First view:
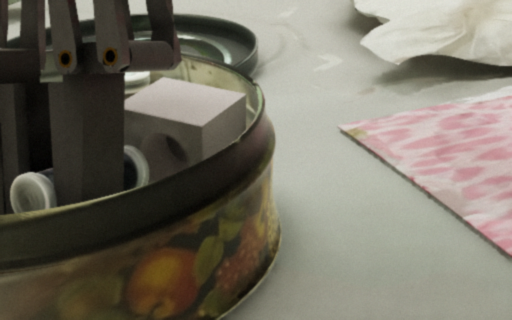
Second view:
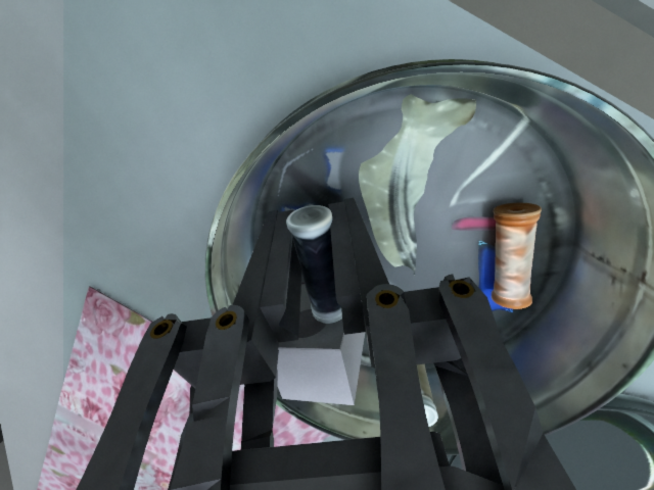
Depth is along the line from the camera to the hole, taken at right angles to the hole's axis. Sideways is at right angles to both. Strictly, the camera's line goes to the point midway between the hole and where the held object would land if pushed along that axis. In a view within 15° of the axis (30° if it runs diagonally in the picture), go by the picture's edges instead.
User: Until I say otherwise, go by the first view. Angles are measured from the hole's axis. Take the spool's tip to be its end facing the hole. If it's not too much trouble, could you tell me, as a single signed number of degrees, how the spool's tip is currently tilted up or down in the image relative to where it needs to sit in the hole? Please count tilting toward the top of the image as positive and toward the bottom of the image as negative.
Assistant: -11.6°
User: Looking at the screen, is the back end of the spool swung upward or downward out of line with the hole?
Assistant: upward
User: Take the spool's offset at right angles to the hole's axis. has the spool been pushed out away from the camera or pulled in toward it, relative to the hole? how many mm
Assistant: pushed out away from the camera, 13.5 mm
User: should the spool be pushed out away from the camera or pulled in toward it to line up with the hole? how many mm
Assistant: pulled in toward the camera, 13.5 mm
